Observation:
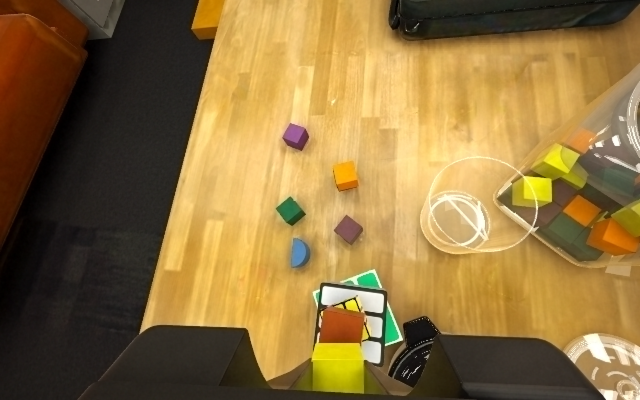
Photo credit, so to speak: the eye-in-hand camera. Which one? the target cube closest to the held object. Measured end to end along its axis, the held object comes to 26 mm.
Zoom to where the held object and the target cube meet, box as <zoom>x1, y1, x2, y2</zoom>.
<zoom>270, 270, 400, 400</zoom>
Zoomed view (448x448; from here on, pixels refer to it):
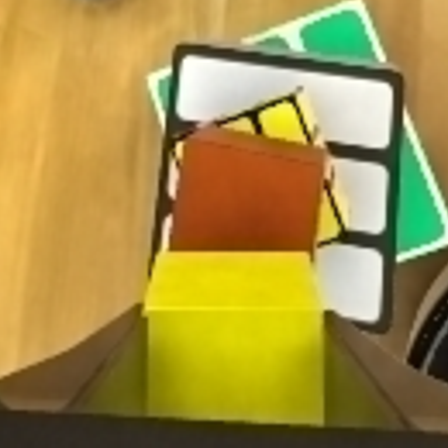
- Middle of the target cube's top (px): x=241, y=227
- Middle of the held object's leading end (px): x=234, y=334
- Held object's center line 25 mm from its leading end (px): x=235, y=407
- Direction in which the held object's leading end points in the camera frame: [0.06, 0.19, 0.98]
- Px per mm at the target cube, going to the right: 5.6
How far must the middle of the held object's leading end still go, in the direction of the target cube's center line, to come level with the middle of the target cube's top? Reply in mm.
Hard to tell when looking along the axis: probably 0 to 15 mm. A side view would help.
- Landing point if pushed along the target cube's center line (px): x=240, y=320
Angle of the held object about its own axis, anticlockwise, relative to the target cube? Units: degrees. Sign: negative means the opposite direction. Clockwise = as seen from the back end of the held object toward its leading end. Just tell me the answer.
10
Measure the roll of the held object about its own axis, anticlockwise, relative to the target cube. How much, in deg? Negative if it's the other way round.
10
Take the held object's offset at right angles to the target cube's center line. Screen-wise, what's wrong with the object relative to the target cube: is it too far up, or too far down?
It's too far down on the screen.
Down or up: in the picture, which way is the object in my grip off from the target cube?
down
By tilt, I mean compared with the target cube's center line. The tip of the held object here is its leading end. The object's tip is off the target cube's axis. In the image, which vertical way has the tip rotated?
Up
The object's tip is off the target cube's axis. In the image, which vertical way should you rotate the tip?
Down
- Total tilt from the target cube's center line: 9°
